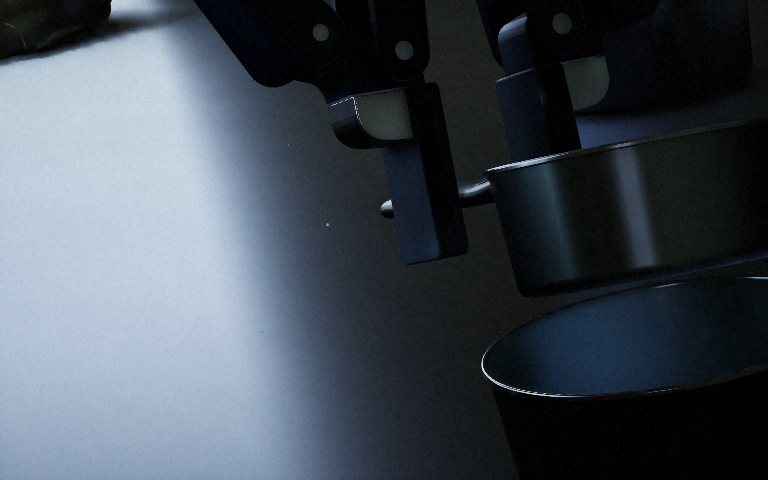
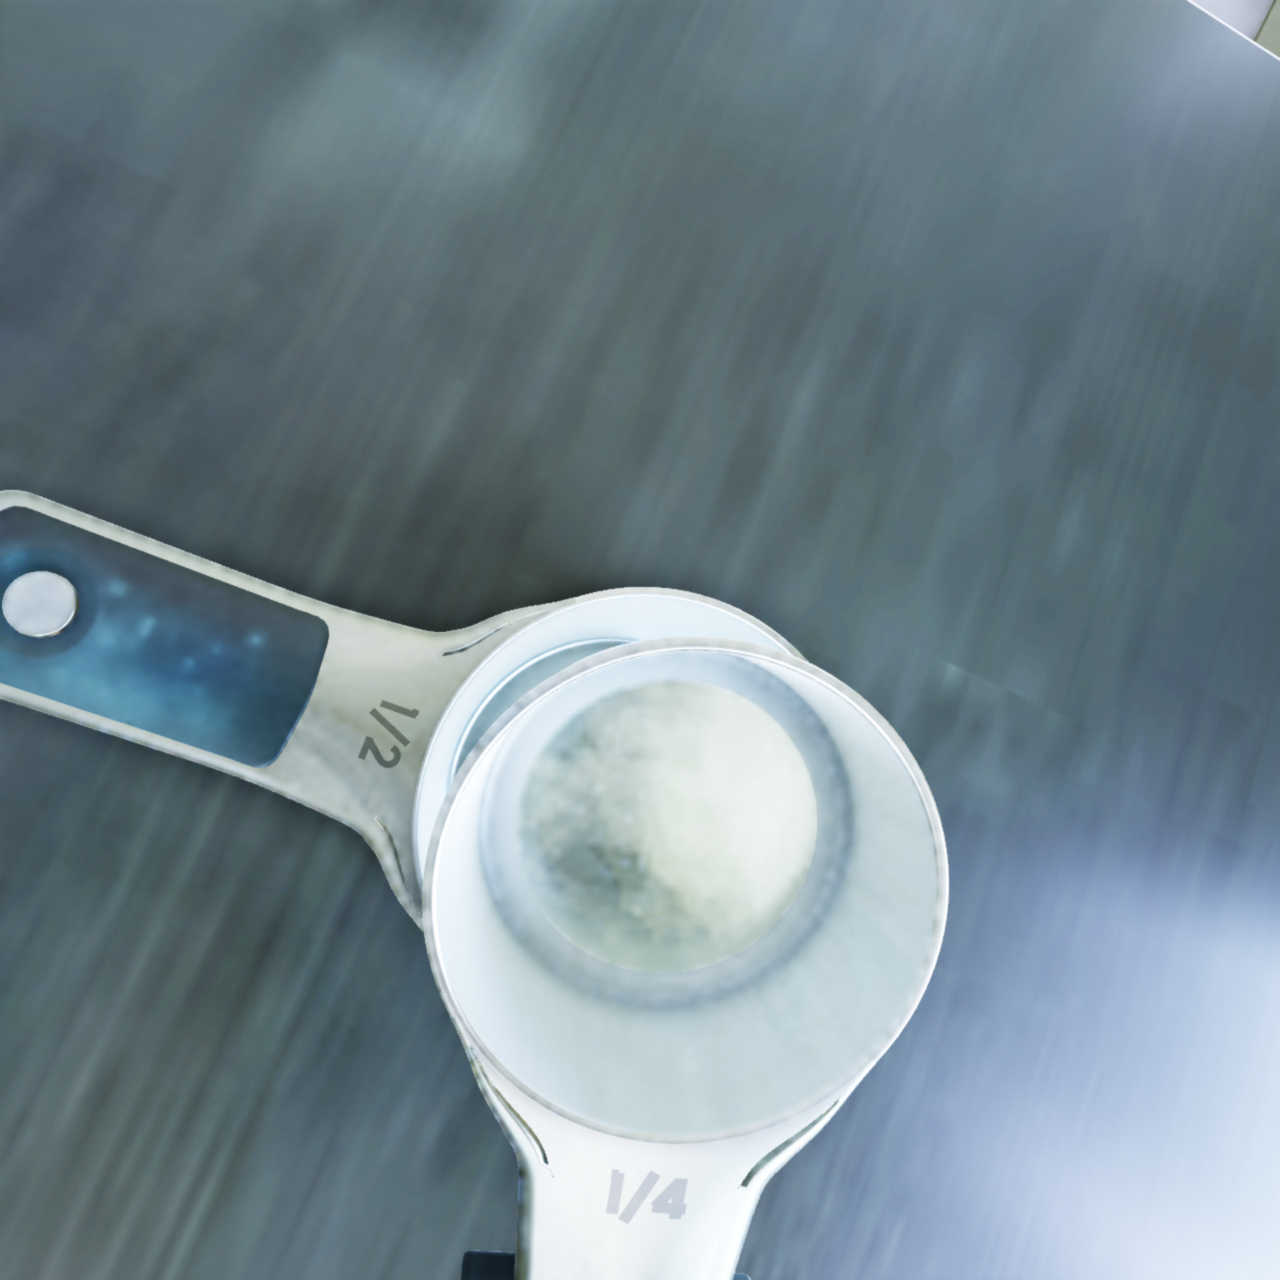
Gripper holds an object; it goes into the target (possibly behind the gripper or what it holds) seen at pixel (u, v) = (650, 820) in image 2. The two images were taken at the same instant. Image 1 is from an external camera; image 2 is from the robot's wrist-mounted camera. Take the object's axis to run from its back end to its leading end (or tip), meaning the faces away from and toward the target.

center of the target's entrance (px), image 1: (664, 331)
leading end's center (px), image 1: (656, 275)
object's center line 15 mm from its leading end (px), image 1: (642, 198)
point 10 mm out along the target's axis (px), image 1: (655, 282)
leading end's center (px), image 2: (667, 826)
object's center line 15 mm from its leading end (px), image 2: (680, 865)
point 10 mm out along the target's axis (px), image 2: (666, 828)
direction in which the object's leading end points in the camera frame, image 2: [-0.07, -0.10, 0.99]
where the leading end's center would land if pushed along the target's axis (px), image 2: (649, 817)
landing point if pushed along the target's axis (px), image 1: (666, 331)

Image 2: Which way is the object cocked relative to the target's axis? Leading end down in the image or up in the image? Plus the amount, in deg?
11.2 degrees up

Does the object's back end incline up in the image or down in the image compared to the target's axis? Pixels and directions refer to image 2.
down

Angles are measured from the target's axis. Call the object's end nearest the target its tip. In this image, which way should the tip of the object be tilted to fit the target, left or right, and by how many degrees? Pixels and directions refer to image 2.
Left, 7.6 degrees

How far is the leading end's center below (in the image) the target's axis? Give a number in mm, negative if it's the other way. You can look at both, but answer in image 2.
0

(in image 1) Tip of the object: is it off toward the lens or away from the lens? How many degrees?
Toward the lens, 13.6°

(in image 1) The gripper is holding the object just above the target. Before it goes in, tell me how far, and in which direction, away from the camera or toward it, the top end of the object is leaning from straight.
13.6 degrees, away from the camera
